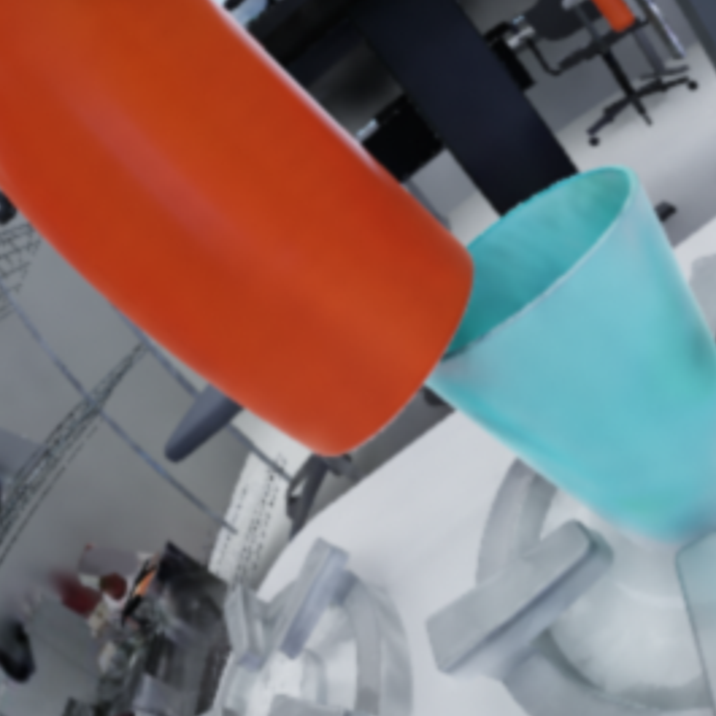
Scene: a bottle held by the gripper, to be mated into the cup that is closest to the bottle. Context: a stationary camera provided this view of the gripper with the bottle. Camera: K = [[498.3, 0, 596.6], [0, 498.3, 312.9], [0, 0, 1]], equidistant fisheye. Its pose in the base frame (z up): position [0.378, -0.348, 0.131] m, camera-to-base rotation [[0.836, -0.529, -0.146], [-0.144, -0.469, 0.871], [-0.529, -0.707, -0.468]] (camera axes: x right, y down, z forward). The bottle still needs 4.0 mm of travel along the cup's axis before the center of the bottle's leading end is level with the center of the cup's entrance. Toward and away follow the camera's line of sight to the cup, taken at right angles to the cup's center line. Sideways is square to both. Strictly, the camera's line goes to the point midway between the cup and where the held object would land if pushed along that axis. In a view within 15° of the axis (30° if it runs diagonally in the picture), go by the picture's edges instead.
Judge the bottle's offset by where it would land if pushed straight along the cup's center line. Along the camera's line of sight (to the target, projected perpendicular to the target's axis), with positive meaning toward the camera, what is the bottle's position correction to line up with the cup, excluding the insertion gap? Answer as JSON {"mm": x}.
{"mm": -8.5}
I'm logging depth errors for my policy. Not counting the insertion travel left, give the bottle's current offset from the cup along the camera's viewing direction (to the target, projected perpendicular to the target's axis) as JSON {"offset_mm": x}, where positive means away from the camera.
{"offset_mm": -8.5}
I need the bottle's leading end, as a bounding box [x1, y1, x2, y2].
[314, 251, 479, 461]
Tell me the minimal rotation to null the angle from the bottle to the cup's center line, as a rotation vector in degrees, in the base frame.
[-8, 3, 0]
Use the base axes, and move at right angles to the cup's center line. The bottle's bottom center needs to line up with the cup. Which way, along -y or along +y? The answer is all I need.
+y
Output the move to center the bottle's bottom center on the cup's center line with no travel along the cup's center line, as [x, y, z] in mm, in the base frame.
[17.9, 16.6, 0.0]
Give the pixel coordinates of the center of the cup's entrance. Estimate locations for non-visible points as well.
(506, 254)
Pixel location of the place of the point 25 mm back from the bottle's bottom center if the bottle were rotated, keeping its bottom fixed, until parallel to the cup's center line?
(267, 214)
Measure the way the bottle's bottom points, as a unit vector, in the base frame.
[0.06, 0.14, -0.99]
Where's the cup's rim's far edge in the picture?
(474, 240)
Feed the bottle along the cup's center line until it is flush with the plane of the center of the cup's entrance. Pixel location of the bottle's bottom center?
(406, 367)
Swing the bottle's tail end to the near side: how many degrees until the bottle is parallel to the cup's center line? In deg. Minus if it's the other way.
-6
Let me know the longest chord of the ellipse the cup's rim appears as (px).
285
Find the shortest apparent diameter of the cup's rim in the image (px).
85
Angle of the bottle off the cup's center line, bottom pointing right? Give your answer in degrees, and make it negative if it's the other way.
+6
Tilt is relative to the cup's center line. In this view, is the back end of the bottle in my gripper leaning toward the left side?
Yes
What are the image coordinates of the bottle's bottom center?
(387, 348)
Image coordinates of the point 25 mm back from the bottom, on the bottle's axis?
(250, 232)
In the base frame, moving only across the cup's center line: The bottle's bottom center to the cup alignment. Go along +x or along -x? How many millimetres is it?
17.9 mm +x
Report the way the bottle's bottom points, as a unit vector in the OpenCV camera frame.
[0.55, 0.60, 0.58]
